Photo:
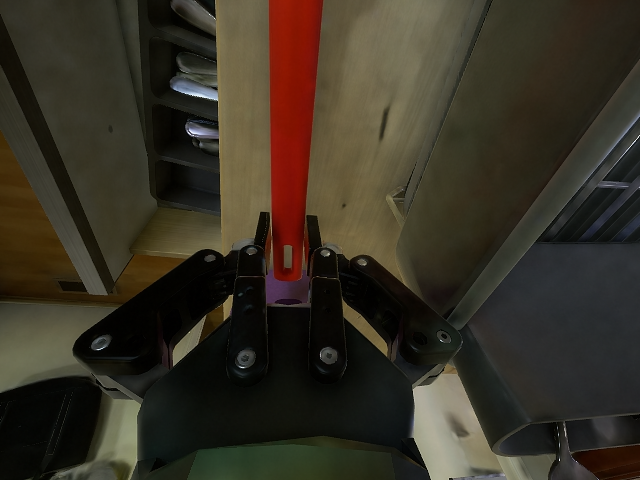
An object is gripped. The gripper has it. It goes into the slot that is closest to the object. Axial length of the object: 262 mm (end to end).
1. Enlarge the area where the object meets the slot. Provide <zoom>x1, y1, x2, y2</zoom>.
<zoom>200, 170, 350, 320</zoom>
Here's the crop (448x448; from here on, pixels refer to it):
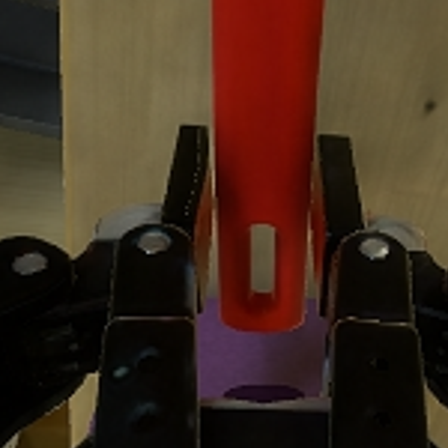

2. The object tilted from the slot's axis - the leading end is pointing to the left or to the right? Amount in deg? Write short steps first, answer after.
Leading end at (261, 324)
50 mm back along its center line: (266, 167)
If it were straight, that would be at (253, 167)
The difference has a component of 13.6 px to the right
At about 4.69 px/mm, that's 13.6 / 4.69 = 2.9 mm
Its rear end leans asin(2.9 / 50) = 3° that way, so its leading end points to the left
Answer: 3° left

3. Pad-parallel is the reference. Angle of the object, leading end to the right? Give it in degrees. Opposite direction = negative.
1

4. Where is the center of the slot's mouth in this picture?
(263, 399)

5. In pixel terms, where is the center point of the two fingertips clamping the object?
(265, 165)

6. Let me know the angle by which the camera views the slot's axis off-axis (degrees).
36

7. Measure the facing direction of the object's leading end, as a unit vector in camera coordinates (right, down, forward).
[-0.10, 0.77, 0.63]

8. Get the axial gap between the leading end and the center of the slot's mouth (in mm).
32.3

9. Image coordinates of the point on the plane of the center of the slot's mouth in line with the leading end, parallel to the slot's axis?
(265, 400)
